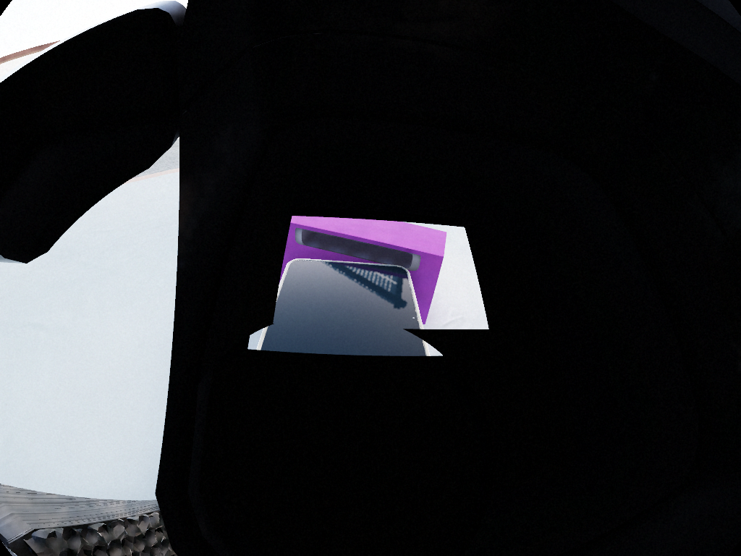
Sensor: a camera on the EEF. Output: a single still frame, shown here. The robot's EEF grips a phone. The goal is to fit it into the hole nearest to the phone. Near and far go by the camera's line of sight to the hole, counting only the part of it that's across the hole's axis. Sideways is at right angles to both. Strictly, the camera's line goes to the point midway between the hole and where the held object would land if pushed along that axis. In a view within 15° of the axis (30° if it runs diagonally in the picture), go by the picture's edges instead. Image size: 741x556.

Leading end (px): [348, 267]
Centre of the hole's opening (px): [354, 248]
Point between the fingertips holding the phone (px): [338, 522]
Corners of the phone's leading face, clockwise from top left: [294, 257], [402, 264], [400, 277], [295, 270]
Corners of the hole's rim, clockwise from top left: [301, 229], [413, 254], [410, 269], [301, 243]
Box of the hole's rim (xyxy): [301, 229, 413, 269]
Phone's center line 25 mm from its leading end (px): [347, 289]
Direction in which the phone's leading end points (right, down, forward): [-0.03, -0.54, 0.84]
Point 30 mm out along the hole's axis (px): [339, 269]
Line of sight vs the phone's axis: 31°
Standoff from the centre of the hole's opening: 12.8 mm
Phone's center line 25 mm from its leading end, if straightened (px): [334, 286]
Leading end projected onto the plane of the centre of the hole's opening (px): [354, 258]
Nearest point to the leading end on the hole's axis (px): [348, 256]
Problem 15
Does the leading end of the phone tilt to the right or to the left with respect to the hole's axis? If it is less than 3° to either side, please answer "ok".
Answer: Left
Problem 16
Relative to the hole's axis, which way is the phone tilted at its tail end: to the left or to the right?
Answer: Right
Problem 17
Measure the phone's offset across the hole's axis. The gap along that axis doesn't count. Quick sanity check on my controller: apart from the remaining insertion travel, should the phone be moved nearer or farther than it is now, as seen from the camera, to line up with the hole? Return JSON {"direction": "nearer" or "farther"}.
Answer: {"direction": "nearer"}
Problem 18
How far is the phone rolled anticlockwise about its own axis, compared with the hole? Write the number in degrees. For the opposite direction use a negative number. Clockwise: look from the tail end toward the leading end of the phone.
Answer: +1
